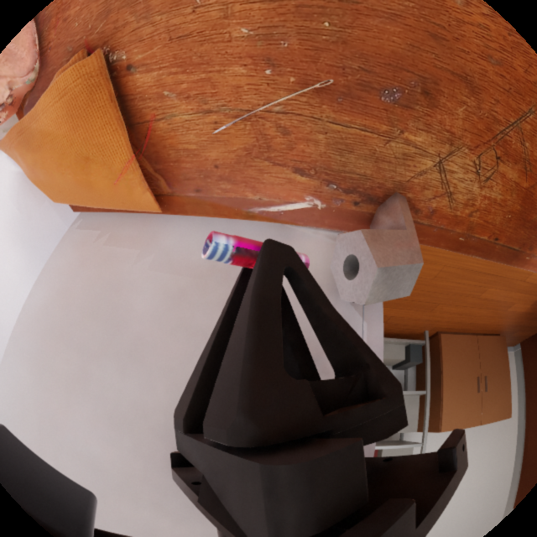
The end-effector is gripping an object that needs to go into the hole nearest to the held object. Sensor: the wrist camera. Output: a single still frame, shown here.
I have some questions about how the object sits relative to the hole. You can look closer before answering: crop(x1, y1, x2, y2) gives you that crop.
crop(170, 190, 360, 380)
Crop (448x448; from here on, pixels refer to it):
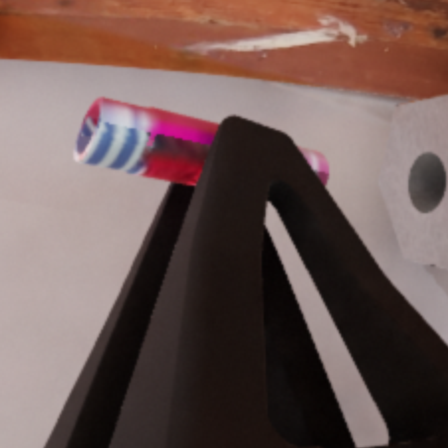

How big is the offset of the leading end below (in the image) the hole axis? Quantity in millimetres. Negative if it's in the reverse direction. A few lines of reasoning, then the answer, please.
Leading end at (310, 177), hole at (426, 182)
Gap along the axis ≈ 29.8 mm
Pushed straight in, it lands at (423, 169)
Its miss has a component of 13.9 px up in the image
Scale that way ≈ 4.23 px/mm
Offset = 13.9 / 4.23 = 3.3 mm
Final answer: -3.3

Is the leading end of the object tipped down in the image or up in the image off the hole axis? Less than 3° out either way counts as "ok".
down

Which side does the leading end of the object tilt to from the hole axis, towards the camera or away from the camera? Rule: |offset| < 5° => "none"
away

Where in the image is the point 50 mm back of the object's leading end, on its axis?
(86, 129)

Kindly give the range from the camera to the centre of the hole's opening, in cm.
13.4 cm

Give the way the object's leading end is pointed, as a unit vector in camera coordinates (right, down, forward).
[0.82, 0.16, 0.55]

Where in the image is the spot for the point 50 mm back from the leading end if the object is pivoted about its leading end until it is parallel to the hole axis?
(69, 195)

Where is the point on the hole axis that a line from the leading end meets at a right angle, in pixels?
(312, 192)
